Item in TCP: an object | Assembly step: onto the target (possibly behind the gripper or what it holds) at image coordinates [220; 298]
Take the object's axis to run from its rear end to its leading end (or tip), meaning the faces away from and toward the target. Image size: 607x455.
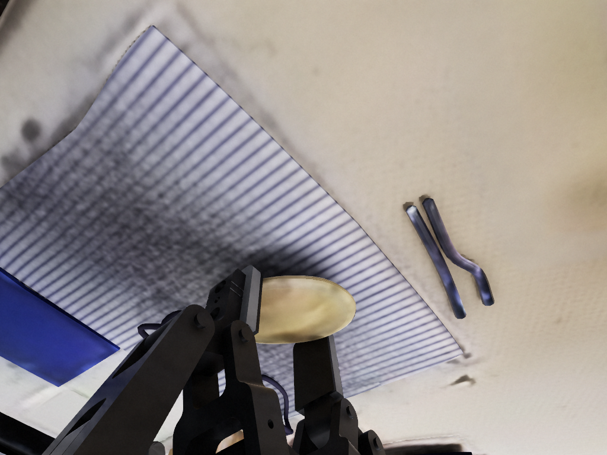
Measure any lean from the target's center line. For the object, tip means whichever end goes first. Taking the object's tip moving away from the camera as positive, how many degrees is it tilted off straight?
-9°

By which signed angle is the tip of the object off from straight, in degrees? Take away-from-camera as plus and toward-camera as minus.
-9°

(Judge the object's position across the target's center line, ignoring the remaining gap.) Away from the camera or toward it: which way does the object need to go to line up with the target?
away

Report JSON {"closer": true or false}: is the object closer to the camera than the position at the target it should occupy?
{"closer": true}

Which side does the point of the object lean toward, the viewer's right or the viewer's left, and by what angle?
The viewer's right, 3°

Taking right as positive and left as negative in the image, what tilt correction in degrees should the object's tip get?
-3°

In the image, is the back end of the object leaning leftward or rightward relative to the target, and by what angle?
Leftward, 3°

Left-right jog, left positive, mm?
32.0 mm

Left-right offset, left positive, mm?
-32.0 mm
